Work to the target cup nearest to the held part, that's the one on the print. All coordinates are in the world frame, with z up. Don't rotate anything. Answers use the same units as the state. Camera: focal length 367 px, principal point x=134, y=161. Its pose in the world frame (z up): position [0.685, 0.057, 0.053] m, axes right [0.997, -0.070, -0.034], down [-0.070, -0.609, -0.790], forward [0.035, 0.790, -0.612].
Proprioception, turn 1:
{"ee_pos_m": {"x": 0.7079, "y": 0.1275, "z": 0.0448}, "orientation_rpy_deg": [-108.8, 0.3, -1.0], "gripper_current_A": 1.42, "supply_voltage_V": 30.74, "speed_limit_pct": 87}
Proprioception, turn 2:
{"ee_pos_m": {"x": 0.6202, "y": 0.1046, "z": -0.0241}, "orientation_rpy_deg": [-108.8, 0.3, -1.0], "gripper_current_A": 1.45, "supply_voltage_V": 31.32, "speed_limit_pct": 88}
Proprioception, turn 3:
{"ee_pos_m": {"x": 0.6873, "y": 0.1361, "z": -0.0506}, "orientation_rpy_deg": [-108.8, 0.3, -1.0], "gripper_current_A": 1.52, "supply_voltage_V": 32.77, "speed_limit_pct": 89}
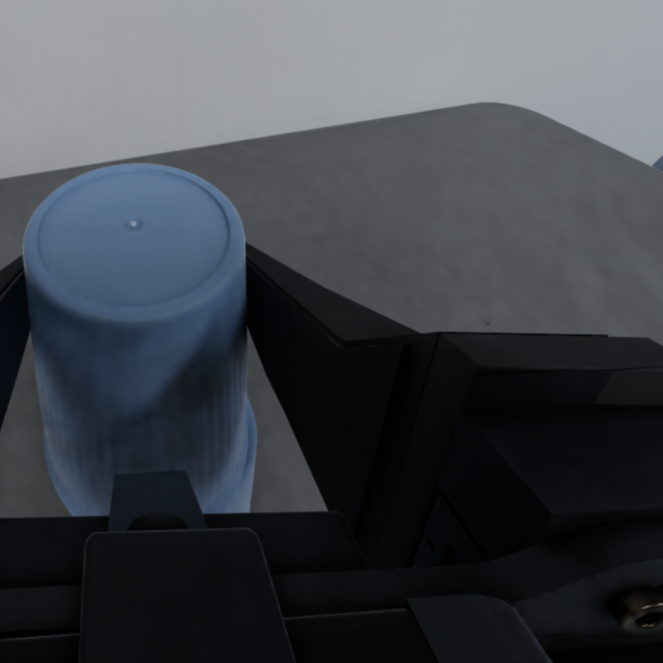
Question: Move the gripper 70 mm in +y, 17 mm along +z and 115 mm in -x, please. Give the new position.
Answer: {"x": 0.5723, "y": 0.2061, "z": -0.0336}
